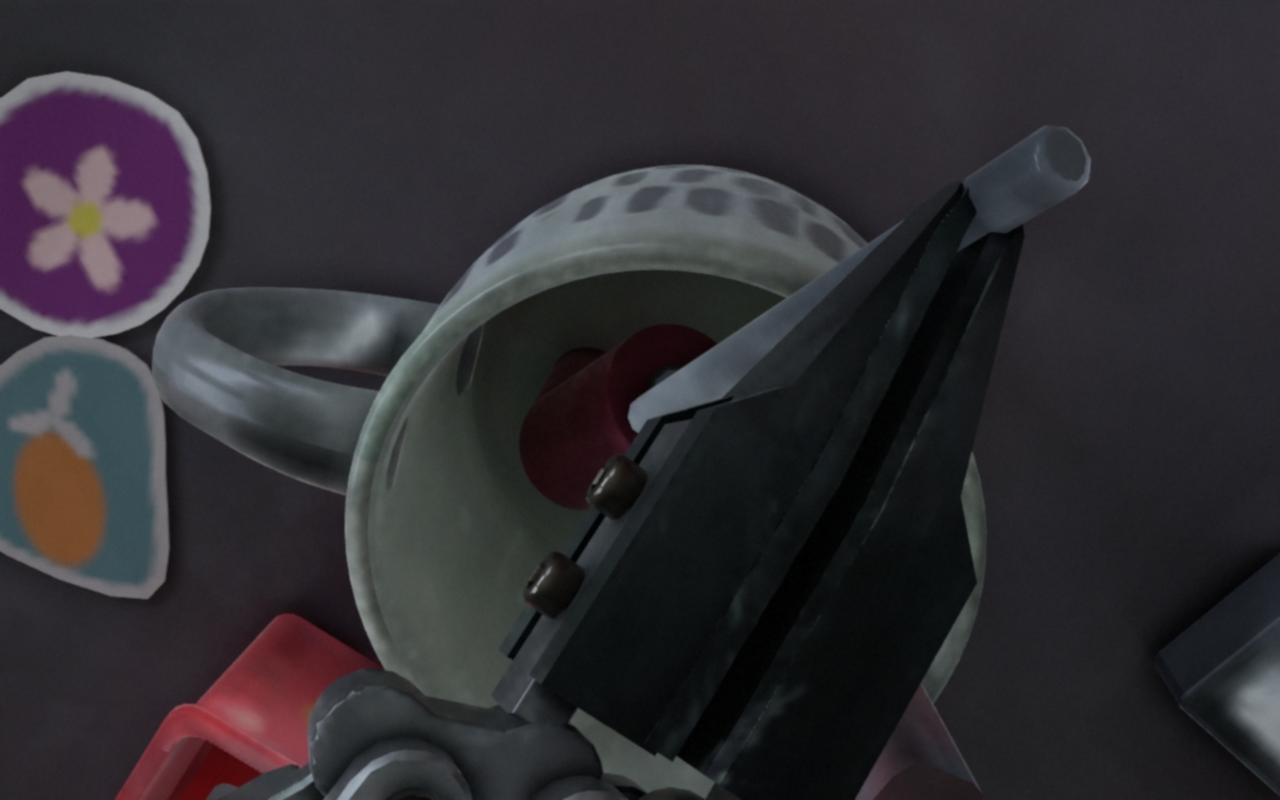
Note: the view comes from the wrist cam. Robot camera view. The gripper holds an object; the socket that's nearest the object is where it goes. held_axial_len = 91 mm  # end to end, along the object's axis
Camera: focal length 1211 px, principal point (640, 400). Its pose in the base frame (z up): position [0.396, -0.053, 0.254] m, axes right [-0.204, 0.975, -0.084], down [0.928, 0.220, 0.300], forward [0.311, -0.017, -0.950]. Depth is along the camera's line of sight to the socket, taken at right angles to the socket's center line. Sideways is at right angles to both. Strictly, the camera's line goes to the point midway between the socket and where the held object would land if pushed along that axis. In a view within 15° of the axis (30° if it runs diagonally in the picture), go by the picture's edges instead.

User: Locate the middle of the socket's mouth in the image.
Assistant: (678, 395)
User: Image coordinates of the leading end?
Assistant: (645, 417)
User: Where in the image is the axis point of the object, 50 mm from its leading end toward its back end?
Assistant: (818, 310)
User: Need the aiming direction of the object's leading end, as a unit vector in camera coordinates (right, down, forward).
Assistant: [-0.40, 0.26, 0.88]
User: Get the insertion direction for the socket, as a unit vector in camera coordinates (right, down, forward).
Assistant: [-0.40, 0.22, 0.89]
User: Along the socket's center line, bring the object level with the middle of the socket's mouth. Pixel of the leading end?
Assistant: (642, 419)
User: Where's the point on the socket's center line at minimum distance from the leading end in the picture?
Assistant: (681, 394)
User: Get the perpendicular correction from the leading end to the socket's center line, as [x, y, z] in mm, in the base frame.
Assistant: [-3.5, 4.6, -4.8]
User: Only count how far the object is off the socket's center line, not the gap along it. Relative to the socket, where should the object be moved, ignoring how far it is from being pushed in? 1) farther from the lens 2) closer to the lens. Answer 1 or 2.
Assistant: 1
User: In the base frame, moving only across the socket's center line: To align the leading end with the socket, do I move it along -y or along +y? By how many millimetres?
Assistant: +y, 5 mm
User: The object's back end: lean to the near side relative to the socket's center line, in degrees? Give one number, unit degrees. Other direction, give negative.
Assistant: -1
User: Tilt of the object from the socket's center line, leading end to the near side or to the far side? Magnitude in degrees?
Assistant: Near side, 1°
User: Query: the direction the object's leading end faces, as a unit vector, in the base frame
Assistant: [0.60, -0.35, -0.72]
